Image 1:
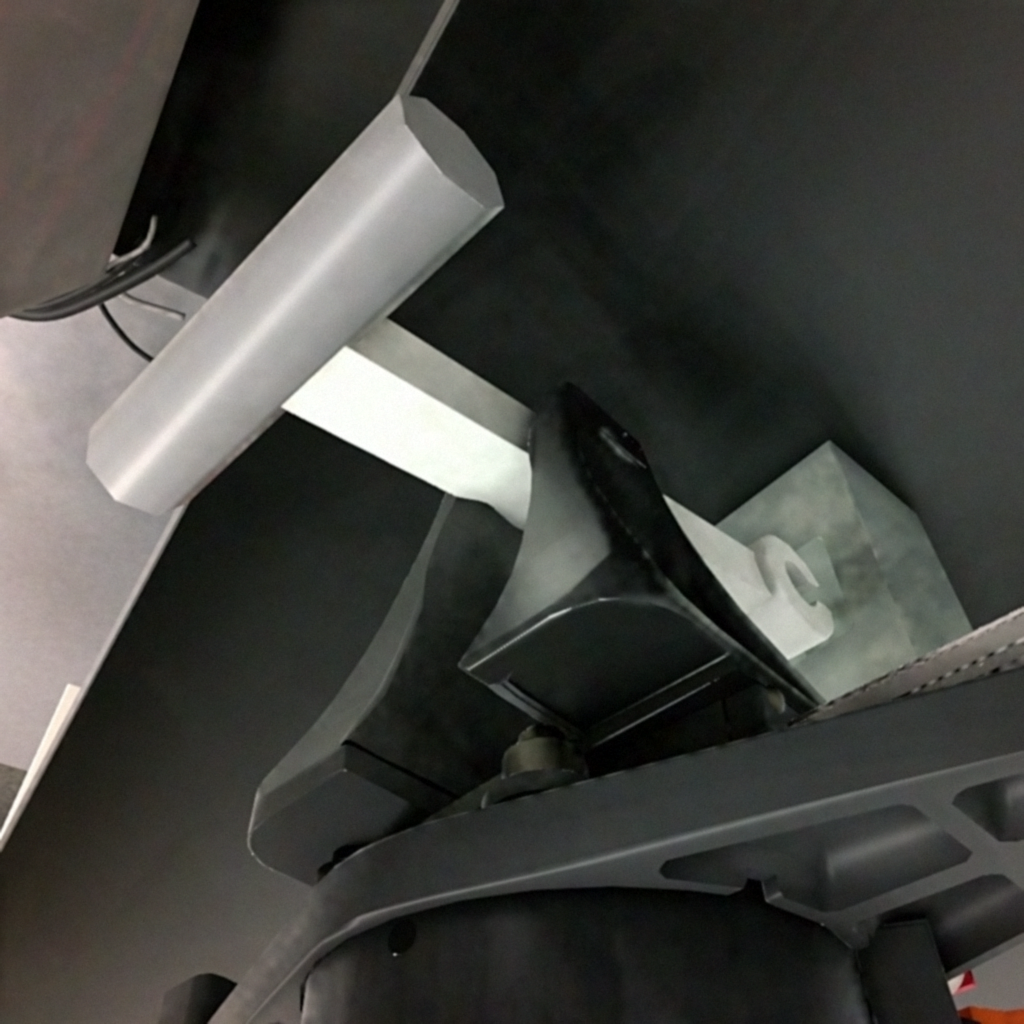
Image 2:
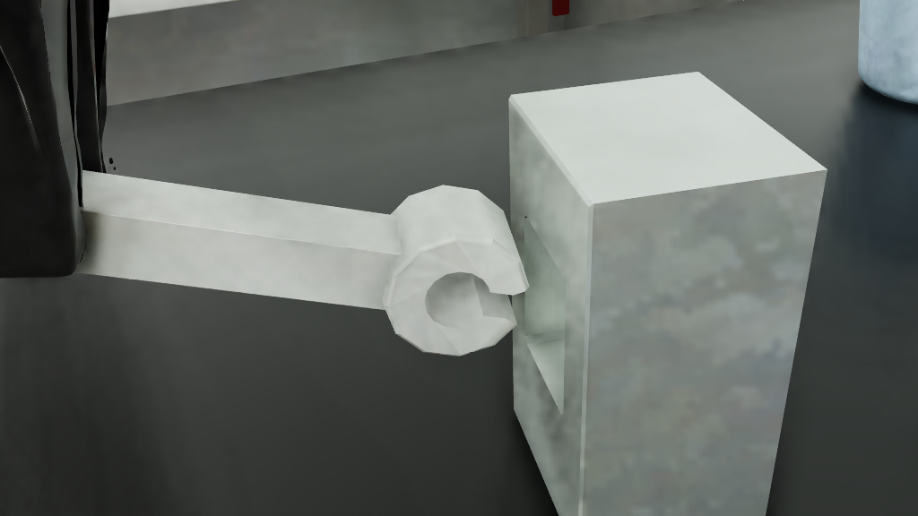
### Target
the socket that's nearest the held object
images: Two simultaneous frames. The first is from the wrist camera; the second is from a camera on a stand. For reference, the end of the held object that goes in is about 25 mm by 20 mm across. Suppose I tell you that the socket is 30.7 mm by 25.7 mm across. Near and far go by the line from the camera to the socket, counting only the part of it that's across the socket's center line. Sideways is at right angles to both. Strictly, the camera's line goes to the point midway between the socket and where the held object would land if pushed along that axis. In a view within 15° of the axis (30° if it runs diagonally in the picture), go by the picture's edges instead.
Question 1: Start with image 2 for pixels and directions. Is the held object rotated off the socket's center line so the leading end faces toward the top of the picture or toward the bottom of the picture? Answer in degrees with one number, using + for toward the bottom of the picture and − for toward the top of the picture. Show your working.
Leading end at [514, 278]
50 mm back along its center line: [239, 241]
If it were straight, that would be at [241, 321]
The difference has a component of 77.6 px toward the top of the picture
At about 5.7 px/mm, that's 77.6 / 5.7 = 13.6 mm
Its rear end leans asin(13.6 / 50) = 16° that way, so its leading end points toward the bottom of the picture
Answer: 16
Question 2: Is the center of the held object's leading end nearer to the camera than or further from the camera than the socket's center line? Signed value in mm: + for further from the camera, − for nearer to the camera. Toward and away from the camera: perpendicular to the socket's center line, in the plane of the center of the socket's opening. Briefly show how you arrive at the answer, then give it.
Image 2: leading end at [514, 278], socket at [543, 314]
Image 1: leading end at [788, 621], socket at [792, 607]
Let g be the gap along the axis, d the offset away from image 2's camera, and s the offset downward in image 2
s ≈ -7.5 mm
In image 2 it looks 4.2 mm out along the axis: 0.97 g + 0.24 d + 0.01 s = 4.2
In image 1 it looks 3.0 mm across the axis (down is positive): -0.99 d + 0.13 s = 3.0
Solving: g = 5.4 mm, d = -4.0 mm
Answer: -4.0
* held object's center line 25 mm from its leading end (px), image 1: [731, 588]
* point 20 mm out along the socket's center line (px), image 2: [440, 331]
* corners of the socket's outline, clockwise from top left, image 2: [524, 212], [565, 281], [563, 418], [525, 340]
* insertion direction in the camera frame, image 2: [0.98, -0.15, 0.16]
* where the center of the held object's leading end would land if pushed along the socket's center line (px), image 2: [542, 274]
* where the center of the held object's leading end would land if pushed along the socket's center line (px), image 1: [803, 631]
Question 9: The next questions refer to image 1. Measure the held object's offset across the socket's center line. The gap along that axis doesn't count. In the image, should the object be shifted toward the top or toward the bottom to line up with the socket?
Toward the top
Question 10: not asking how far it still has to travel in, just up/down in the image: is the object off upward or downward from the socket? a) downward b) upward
a
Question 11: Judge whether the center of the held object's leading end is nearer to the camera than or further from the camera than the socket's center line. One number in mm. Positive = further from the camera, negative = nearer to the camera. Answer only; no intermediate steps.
-7.9
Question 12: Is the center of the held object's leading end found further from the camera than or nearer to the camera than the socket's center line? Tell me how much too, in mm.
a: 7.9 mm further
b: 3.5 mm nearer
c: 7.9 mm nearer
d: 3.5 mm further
c
